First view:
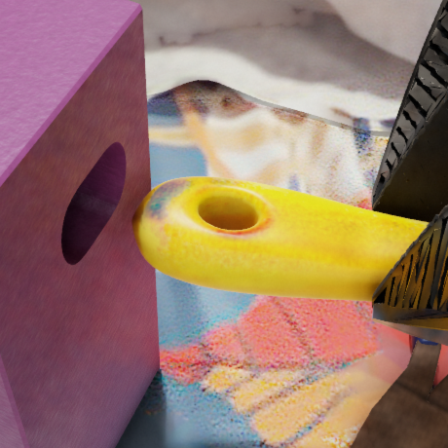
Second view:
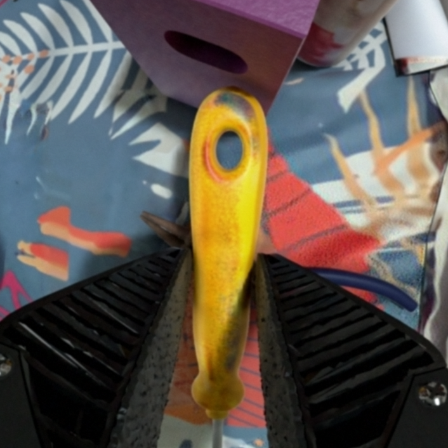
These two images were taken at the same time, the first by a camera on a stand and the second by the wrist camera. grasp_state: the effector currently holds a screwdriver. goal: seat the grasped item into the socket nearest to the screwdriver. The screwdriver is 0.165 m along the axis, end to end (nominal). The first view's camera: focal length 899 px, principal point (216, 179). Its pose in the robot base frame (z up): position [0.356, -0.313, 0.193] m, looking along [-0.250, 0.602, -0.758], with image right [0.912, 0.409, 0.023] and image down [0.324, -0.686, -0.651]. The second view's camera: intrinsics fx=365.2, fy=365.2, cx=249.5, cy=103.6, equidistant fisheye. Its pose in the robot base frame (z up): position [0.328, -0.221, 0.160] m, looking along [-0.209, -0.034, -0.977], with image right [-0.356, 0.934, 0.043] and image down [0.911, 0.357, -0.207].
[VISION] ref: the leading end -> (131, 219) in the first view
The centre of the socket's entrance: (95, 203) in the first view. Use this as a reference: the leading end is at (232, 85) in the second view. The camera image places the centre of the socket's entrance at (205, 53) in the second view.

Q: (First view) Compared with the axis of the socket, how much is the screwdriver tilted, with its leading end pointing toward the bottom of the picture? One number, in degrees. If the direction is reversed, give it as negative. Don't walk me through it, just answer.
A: 11.8

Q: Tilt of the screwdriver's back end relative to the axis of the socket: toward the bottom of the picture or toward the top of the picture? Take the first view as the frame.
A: up

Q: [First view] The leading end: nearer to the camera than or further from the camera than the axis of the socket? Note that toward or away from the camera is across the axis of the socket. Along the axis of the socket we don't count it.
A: further

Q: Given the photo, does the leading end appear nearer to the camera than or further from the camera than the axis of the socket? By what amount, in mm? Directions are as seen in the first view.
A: further, 13.7 mm

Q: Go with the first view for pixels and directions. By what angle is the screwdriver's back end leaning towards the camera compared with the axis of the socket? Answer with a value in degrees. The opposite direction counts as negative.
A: -14.5

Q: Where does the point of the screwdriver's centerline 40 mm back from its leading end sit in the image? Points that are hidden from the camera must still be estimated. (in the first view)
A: (360, 254)

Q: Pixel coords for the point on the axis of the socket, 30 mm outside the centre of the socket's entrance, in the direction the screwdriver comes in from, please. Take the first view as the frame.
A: (271, 269)

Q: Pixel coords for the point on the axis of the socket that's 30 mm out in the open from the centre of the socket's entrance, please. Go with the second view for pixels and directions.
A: (152, 178)

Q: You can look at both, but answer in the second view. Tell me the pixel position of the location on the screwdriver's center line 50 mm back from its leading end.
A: (222, 280)

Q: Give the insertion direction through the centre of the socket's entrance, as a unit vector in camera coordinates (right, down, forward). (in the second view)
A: [0.36, -0.91, 0.21]

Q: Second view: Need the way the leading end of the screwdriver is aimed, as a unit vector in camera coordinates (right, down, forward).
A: [0.05, -0.99, 0.12]

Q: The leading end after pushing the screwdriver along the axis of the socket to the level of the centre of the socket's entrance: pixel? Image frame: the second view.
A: (235, 78)

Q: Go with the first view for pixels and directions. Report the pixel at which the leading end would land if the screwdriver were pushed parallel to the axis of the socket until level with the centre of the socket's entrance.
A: (121, 215)
